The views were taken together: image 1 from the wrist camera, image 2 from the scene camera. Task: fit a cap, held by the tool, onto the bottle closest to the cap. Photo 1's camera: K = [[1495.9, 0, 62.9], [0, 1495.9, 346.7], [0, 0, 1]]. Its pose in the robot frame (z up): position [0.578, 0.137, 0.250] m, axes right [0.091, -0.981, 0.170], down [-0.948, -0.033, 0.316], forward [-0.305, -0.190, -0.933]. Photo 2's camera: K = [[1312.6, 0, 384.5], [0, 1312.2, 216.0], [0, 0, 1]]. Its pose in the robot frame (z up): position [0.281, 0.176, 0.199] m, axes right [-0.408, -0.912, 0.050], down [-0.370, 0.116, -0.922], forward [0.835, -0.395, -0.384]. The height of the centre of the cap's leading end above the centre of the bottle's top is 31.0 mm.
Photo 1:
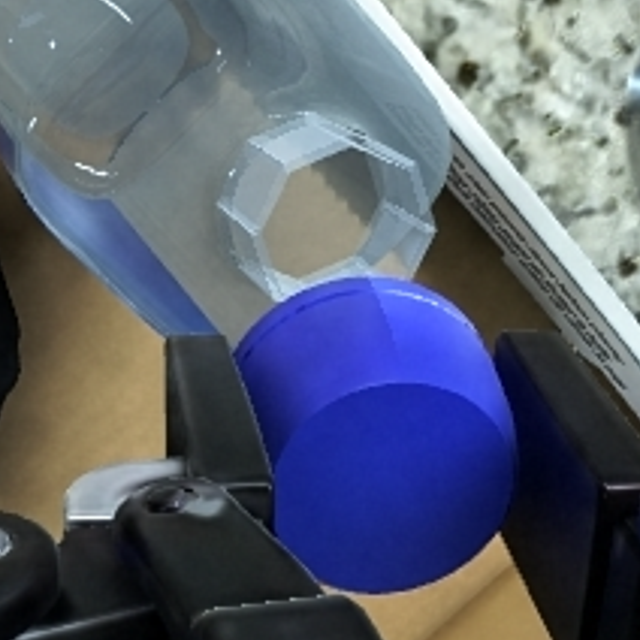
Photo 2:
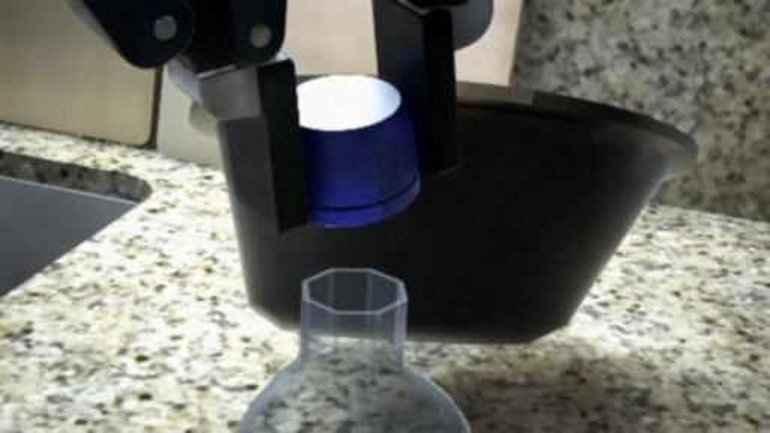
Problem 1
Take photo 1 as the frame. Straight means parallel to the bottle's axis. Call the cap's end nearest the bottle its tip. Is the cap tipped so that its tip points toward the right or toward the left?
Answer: Its tip points toward the right.
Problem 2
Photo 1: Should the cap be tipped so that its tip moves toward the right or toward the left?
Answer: Its tip should move toward the left.
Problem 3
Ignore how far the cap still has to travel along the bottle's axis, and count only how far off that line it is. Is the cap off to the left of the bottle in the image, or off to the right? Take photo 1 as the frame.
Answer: It's off to the left.
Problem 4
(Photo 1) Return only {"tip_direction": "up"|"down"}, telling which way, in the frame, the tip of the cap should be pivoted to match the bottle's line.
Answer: {"tip_direction": "down"}
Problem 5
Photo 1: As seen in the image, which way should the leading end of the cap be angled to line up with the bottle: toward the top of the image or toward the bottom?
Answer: bottom
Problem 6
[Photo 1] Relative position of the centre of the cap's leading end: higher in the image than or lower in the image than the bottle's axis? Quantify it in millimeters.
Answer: Lower, 11.9 mm
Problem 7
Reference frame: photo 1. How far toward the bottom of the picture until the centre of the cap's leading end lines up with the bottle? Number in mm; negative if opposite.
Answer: -11.9
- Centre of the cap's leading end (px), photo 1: [352, 399]
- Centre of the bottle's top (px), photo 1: [344, 230]
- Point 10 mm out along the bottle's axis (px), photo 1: [371, 250]
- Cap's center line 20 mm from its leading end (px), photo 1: [388, 483]
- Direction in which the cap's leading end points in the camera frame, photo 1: [-0.01, -0.41, 0.91]
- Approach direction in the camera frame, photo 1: [-0.17, -0.32, 0.93]
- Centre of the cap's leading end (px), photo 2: [347, 190]
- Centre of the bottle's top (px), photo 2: [354, 290]
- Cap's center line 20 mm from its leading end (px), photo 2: [341, 107]
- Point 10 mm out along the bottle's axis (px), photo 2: [355, 251]
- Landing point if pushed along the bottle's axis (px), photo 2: [341, 319]
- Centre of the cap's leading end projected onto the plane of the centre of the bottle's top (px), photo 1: [272, 319]
